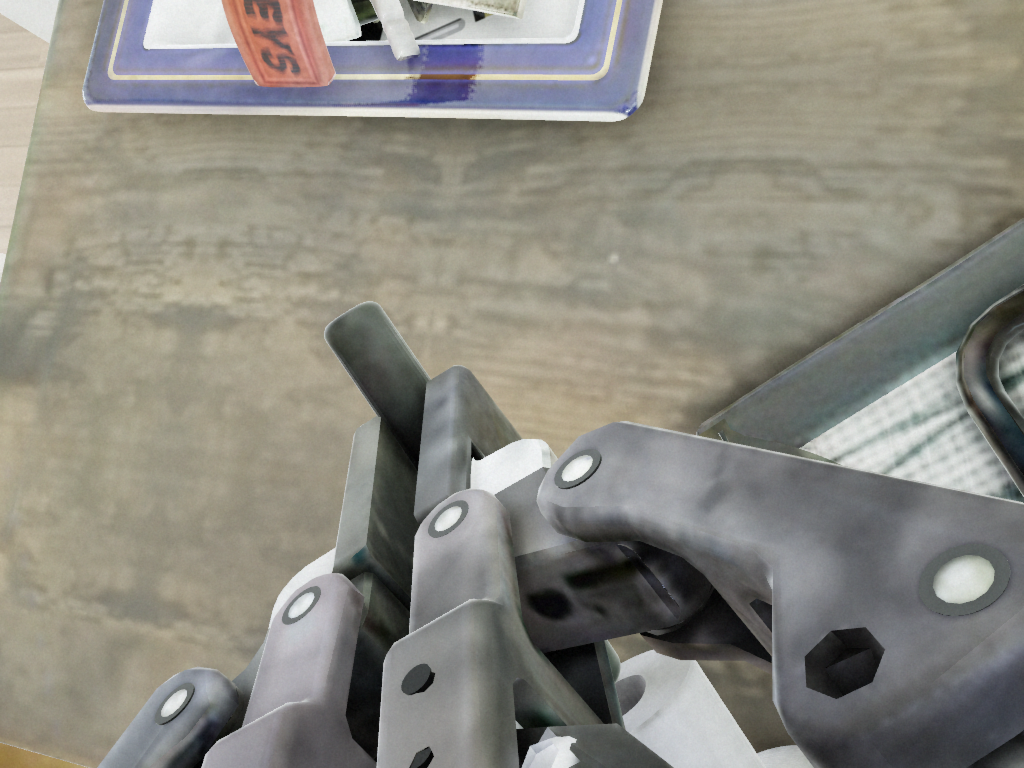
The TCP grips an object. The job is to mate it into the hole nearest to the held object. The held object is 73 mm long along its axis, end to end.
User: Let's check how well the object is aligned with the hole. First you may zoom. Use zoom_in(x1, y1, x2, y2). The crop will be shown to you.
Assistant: zoom_in(530, 630, 650, 750)
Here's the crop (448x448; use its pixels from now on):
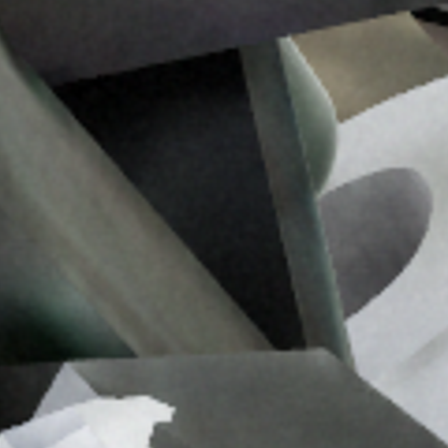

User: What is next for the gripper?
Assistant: Move the object 0.8 mm right and 2.4 mm closer to the camera. Then guide it straight in.
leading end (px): [260, 208]
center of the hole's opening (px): [319, 264]
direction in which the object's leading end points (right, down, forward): [0.56, 0.83, 0.05]
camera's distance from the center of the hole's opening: 17.6 cm
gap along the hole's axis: 2.6 mm
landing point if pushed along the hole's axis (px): [293, 258]
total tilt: 1°
